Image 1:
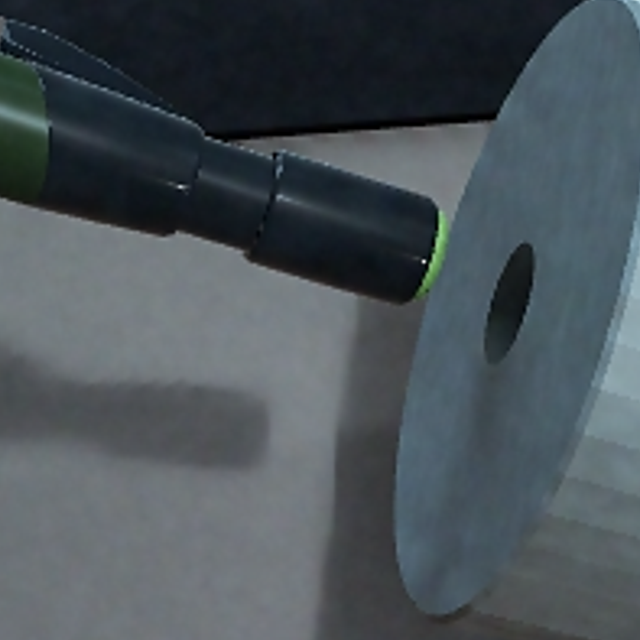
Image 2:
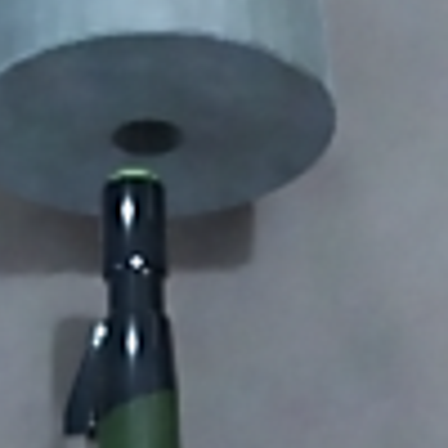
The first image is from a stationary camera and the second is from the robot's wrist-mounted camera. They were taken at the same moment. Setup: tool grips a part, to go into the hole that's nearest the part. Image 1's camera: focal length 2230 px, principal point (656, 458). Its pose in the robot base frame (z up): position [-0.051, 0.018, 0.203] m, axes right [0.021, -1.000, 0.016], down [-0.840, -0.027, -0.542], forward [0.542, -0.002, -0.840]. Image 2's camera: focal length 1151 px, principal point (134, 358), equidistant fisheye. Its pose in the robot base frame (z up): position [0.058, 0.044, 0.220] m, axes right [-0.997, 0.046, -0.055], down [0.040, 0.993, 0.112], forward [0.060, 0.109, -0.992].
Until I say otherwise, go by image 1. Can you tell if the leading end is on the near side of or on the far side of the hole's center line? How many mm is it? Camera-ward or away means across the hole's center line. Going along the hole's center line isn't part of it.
far side, 1.3 mm
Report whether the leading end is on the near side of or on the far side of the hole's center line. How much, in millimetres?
far side, 1.3 mm
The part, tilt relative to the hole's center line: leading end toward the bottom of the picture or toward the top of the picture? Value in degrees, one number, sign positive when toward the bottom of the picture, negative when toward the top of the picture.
0
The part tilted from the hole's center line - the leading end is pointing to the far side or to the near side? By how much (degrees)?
0°
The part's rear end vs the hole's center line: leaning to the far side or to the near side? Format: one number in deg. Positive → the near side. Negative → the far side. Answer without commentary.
0
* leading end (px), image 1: (437, 259)
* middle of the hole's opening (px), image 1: (508, 303)
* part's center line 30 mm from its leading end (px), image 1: (93, 154)
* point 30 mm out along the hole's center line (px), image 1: (171, 202)
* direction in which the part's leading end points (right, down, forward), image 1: [0.90, 0.25, 0.36]
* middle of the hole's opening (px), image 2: (147, 138)
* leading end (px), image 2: (133, 179)
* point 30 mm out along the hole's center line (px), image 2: (152, 326)
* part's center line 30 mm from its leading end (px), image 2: (137, 373)
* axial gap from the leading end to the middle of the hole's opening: 6.9 mm
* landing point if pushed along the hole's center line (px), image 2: (132, 138)
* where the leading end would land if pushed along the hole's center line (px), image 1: (511, 281)
